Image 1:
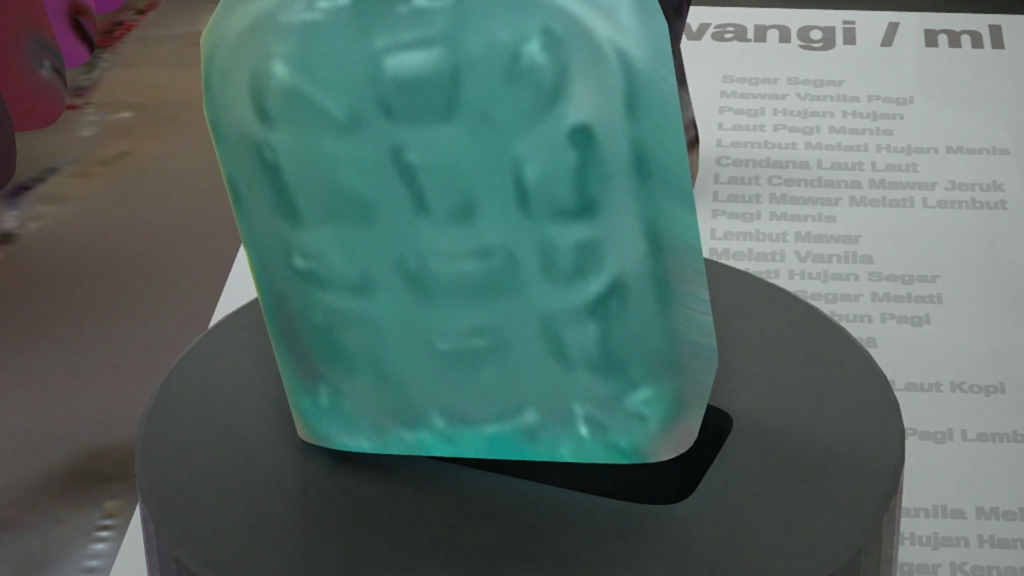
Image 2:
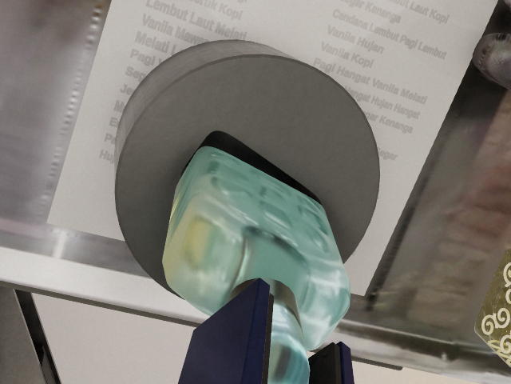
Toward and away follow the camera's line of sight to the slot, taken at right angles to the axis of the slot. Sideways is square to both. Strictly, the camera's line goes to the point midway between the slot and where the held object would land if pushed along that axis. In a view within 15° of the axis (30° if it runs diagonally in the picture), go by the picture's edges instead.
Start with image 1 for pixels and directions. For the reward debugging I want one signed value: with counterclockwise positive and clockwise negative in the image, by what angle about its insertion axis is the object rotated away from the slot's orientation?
8°
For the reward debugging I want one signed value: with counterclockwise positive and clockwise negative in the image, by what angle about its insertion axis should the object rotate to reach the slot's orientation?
-8°
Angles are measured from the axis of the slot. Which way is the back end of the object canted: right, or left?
It's canted left.
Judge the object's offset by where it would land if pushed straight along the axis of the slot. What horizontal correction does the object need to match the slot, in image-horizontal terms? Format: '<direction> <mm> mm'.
right 1.4 mm
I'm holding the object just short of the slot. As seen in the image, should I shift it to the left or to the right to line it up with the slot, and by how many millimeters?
To the right, 1.4 mm
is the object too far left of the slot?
yes
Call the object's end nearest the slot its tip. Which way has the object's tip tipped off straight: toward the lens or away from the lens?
Away from the lens, by 6°.
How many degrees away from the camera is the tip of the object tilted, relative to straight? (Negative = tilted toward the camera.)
6°
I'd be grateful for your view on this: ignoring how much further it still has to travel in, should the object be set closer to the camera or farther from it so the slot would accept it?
farther
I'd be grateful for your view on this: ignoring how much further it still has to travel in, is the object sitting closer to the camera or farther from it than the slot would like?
closer
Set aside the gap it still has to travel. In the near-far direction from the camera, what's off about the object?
It's too near the camera.
